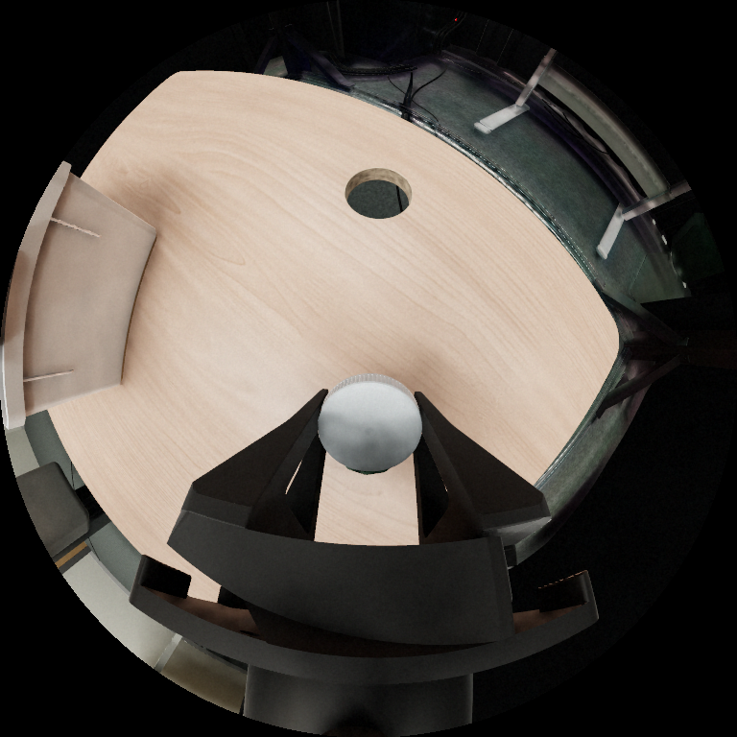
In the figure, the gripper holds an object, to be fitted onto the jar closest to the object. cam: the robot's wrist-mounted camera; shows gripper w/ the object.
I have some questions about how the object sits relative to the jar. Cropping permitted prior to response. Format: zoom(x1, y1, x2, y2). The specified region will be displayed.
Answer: zoom(300, 320, 490, 510)
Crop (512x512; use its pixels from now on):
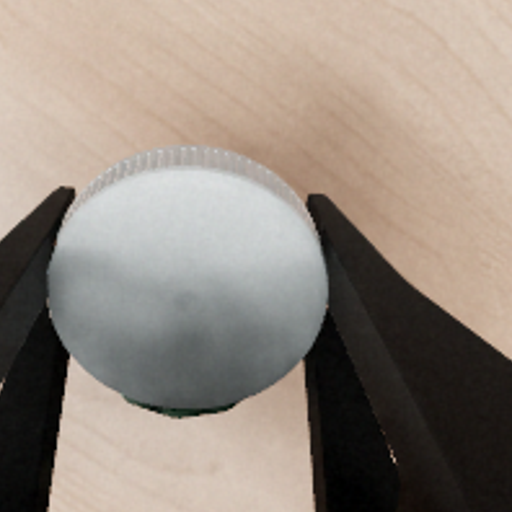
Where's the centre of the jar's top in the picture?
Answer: (185, 330)
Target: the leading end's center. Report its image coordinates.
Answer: (188, 271)
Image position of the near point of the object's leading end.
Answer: (188, 144)
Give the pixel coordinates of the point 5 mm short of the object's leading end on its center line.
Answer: (187, 288)
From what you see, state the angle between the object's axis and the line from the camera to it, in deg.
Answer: 29°
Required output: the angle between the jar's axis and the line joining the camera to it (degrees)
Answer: 21°
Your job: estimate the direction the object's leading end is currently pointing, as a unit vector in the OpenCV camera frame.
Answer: [0.03, -0.30, 0.95]
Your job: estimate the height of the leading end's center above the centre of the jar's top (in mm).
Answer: 9.7 mm
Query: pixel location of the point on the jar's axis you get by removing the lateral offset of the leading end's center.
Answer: (184, 352)
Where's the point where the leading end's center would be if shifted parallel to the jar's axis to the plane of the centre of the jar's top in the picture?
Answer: (188, 255)
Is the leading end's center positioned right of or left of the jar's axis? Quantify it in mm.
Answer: right, 0.4 mm
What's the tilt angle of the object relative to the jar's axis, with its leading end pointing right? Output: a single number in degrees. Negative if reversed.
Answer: 1
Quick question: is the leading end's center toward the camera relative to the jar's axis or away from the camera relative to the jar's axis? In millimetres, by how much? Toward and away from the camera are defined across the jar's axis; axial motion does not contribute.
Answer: toward, 13.5 mm
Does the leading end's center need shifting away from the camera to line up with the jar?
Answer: yes
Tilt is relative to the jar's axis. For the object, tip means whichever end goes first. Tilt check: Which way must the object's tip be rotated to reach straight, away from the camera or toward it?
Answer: The tip must be rotated 13° away from the camera.
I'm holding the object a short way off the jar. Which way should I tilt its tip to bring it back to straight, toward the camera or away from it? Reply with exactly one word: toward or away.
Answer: away
